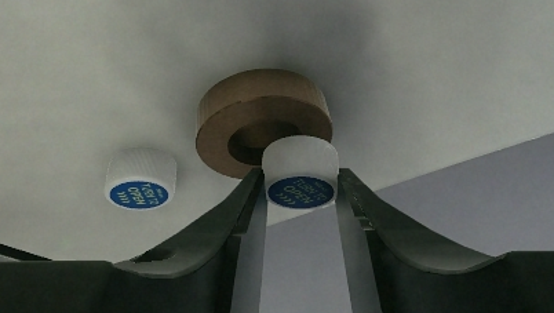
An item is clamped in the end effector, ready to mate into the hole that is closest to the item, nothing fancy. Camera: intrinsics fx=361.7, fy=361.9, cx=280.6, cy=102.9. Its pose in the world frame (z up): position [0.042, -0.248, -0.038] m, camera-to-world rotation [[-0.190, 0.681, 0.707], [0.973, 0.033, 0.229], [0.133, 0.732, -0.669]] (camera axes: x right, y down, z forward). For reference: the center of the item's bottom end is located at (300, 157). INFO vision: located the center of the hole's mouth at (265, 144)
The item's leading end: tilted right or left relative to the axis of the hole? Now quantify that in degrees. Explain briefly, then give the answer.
Leading end at (300, 157)
10 mm back along its center line: (300, 179)
If it were straight, that would be at (304, 179)
The difference has a component of 3.9 px left
At about 2.59 px/mm, that's 3.9 / 2.59 = 1.5 mm
Its back end leans asin(1.5 / 10) = 9° that way, so its leading end points right
=> 9° right

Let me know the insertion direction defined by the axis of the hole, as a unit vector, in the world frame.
[0.00, 0.00, -1.00]

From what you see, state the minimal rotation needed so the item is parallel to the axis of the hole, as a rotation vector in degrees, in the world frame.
[-8, -2, 0]

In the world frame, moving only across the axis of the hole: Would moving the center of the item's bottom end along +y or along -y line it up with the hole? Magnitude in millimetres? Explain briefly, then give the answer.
Move right ≈ -12.8 mm, along [-0.29, 0.96, 0.00]
Move to the far side ≈ -3.6 mm, along [0.96, 0.29, 0.00]
y: -12.8 × 0.96 + -3.6 × 0.29 = -13.3 mm
=> 13.3 mm -y

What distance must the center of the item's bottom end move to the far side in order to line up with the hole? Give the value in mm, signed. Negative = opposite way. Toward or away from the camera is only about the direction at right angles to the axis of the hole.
-3.6

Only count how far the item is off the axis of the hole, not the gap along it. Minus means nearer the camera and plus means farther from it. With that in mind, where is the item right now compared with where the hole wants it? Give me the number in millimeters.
+3.6 mm

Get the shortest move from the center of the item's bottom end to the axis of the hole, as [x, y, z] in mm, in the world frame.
[0.3, -13.3, 0.0]

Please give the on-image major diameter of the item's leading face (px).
75

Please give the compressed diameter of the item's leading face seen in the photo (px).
42

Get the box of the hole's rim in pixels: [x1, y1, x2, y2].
[227, 119, 303, 165]

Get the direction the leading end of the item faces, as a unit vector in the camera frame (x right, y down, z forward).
[0.02, -0.74, 0.67]

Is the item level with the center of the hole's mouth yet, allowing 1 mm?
No

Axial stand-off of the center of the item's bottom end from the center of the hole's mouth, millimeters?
6.7 mm

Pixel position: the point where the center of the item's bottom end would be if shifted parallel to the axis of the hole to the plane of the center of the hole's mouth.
(297, 144)
